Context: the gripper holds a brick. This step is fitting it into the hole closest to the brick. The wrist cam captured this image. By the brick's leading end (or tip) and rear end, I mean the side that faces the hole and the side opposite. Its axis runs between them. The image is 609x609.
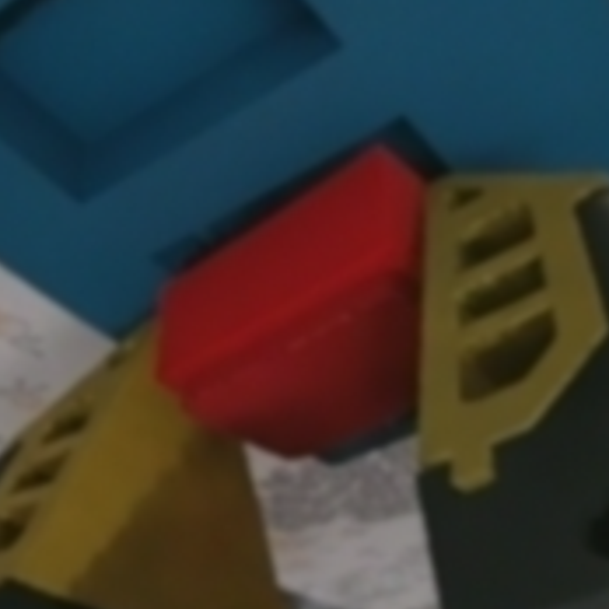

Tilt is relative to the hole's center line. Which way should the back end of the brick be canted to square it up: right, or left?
It should be canted right.
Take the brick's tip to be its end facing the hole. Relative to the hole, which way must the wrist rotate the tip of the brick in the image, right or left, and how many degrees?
Left, 4 degrees
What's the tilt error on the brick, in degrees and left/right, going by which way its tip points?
4° right
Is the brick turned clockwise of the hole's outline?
No.
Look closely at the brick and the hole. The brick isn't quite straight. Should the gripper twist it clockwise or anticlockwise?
clockwise
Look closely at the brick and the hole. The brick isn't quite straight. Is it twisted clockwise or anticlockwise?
anticlockwise
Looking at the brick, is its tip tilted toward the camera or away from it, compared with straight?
away
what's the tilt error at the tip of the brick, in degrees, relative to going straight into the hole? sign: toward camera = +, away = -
-2°
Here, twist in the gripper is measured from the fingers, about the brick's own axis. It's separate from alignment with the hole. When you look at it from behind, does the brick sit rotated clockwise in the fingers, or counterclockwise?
counterclockwise
